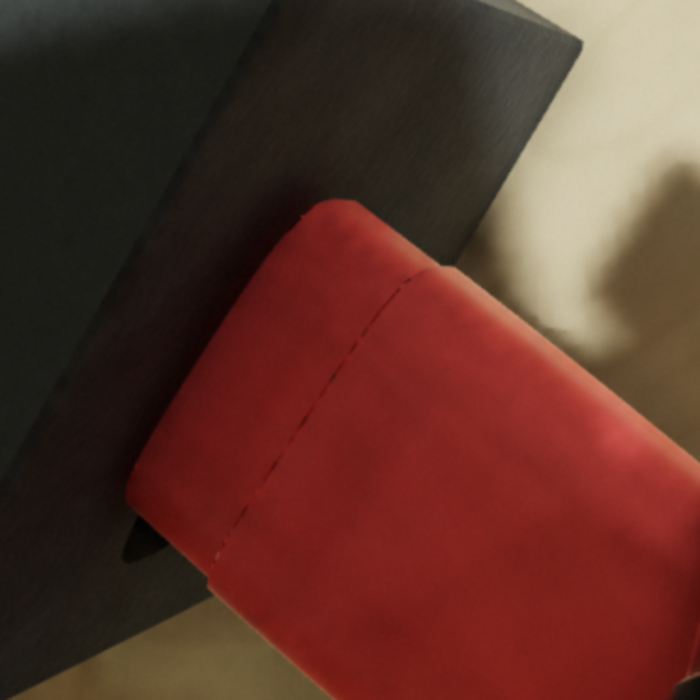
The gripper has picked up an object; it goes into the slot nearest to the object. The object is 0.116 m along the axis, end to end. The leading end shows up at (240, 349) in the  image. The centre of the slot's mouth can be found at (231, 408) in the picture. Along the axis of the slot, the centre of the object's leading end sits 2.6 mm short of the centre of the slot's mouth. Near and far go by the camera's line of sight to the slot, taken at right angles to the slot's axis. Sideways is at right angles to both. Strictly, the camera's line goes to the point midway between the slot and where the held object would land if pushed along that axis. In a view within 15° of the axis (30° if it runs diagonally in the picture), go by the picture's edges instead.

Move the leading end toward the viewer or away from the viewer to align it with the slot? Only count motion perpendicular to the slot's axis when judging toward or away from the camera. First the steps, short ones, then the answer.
Leading end at (240, 349), slot at (231, 408)
Gap along the axis ≈ 2.6 mm
Pushed straight in, it lands at (221, 336)
Its miss has a component of 49.8 px toward the viewer
Scale that way ≈ 2.7 px/mm
Offset = 49.8 / 2.7 = 18.4 mm
Answer: away

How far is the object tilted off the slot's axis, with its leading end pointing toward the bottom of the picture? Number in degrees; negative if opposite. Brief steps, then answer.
Leading end at (240, 349)
50 mm back along its center line: (603, 655)
If it were straight, that would be at (627, 624)
The difference has a component of 38.7 px toward the bottom of the picture
At about 10.21 px/mm, that's 38.7 / 10.21 = 3.8 mm
Its rear end leans asin(3.8 / 50) = 4° that way, so its leading end points toward the top of the picture
Answer: -4

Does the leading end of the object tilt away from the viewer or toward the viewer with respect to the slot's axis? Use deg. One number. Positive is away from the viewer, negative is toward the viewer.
2
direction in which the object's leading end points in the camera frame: [-0.76, -0.57, 0.33]
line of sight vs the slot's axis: 73°
